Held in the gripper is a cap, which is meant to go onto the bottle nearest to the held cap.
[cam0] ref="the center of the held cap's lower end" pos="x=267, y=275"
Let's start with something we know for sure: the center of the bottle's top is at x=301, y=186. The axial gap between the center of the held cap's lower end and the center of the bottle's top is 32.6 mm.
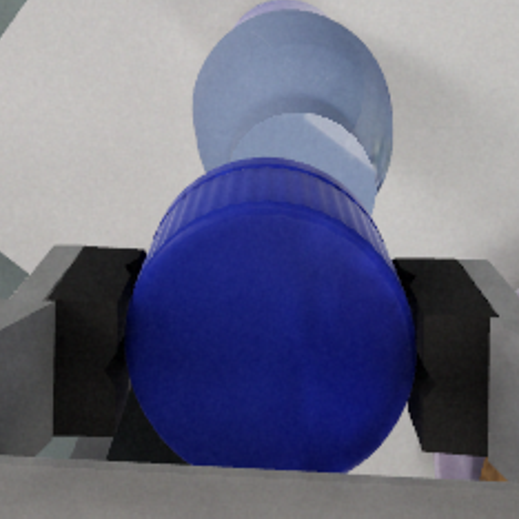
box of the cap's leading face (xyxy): [149, 156, 388, 395]
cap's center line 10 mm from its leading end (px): x=267, y=313
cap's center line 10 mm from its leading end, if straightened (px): x=267, y=314
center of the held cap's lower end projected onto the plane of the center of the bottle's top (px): x=268, y=194

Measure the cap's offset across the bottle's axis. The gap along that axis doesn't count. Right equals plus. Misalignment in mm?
-7.7 mm

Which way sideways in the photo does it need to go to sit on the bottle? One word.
right

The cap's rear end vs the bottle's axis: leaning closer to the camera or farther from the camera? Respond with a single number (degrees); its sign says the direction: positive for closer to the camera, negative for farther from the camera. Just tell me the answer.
0.9

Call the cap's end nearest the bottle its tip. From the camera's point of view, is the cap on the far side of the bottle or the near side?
The far side

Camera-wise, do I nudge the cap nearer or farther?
nearer
